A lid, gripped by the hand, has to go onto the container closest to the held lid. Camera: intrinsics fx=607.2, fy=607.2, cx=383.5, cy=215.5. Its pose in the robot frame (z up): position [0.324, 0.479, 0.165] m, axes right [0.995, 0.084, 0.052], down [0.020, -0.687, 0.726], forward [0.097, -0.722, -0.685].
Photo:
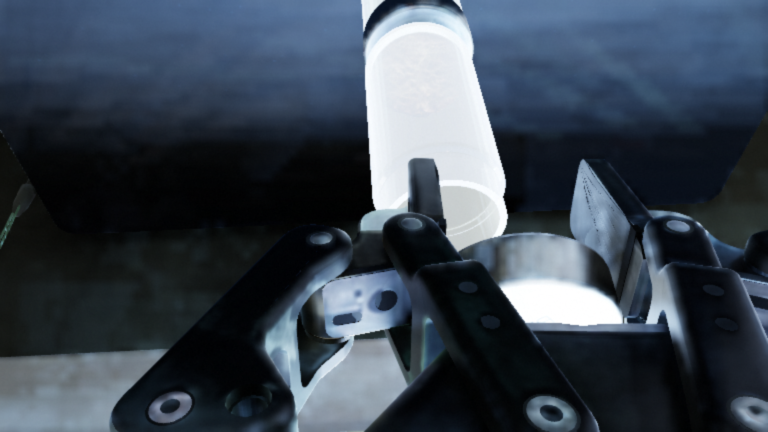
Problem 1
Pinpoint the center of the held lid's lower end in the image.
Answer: (517, 289)
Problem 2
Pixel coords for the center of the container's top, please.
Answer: (444, 225)
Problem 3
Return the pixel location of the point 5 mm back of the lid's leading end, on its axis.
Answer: (520, 306)
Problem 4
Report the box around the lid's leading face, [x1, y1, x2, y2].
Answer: [428, 231, 609, 335]
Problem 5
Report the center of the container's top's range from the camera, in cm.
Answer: 18.6 cm
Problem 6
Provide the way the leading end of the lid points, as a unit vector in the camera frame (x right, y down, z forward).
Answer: [0.02, -0.74, 0.67]
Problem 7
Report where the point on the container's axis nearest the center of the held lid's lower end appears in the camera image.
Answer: (460, 326)
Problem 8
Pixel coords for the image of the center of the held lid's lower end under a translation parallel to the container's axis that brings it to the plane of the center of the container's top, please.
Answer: (492, 187)
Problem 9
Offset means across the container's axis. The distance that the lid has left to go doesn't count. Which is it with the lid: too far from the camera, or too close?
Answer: Too close to the camera, 12.0 mm.
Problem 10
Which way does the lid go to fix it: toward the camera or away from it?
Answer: Away from the camera, 12.0 mm.
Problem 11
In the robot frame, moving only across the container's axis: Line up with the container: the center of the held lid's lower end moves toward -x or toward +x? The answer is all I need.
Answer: -x
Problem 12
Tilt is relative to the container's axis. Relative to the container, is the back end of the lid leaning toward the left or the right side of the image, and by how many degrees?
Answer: Toward the left side, 4 degrees
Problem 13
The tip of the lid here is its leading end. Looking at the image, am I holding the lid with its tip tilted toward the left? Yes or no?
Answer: No
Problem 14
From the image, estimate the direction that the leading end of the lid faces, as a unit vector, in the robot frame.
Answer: [0.07, 0.03, -1.00]
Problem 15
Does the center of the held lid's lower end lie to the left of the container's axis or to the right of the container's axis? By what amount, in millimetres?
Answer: Right, 15.9 mm
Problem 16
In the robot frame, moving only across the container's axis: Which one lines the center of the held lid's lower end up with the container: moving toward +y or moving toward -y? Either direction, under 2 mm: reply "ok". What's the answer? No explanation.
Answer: -y
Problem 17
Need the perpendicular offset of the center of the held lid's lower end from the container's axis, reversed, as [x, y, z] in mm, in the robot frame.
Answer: [-11.3, -16.4, 0.0]
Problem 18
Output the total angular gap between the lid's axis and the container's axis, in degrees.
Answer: 4°
